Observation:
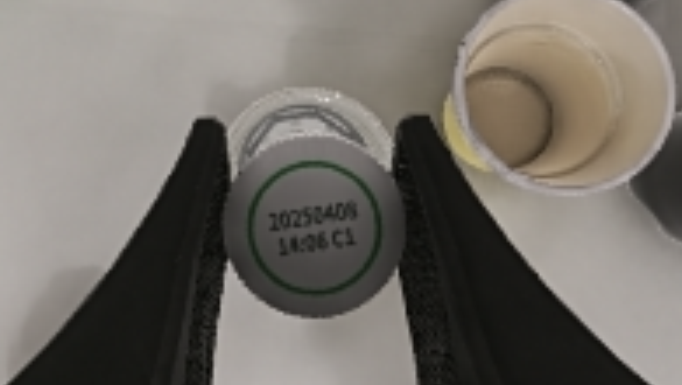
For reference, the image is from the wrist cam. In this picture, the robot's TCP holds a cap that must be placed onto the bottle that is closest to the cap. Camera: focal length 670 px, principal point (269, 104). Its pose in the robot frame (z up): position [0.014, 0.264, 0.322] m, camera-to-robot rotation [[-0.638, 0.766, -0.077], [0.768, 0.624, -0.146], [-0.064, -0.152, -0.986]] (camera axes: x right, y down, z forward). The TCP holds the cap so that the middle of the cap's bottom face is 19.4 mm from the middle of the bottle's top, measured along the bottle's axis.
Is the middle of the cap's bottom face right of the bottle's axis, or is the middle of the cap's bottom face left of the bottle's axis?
Right
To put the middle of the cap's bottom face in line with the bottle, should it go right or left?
Left
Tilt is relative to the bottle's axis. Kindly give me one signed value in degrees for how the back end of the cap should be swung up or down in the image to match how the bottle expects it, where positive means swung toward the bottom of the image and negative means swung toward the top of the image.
-9°
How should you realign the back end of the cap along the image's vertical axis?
Tilt it up
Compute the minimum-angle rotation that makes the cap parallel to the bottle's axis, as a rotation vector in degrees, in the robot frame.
[7, -6, 0]
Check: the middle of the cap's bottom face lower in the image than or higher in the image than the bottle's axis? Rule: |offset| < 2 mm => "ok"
Lower
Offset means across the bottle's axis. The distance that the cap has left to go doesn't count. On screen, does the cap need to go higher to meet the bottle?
Yes
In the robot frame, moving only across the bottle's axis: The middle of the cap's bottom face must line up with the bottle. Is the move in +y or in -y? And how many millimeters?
-y, 8 mm
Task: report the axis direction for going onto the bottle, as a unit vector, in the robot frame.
[0.00, 0.00, -1.00]
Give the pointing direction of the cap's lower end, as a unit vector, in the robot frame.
[-0.10, -0.12, -0.99]
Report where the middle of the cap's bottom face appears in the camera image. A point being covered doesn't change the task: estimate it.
(311, 214)
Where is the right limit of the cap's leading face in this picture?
(396, 213)
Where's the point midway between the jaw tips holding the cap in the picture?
(311, 148)
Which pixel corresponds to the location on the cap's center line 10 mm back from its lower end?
(313, 223)
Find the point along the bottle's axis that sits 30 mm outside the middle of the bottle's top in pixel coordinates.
(300, 155)
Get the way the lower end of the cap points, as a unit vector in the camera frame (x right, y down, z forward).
[0.03, 0.00, 1.00]
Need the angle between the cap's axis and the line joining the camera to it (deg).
9°
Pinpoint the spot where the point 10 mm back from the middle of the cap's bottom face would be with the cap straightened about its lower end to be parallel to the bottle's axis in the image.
(311, 214)
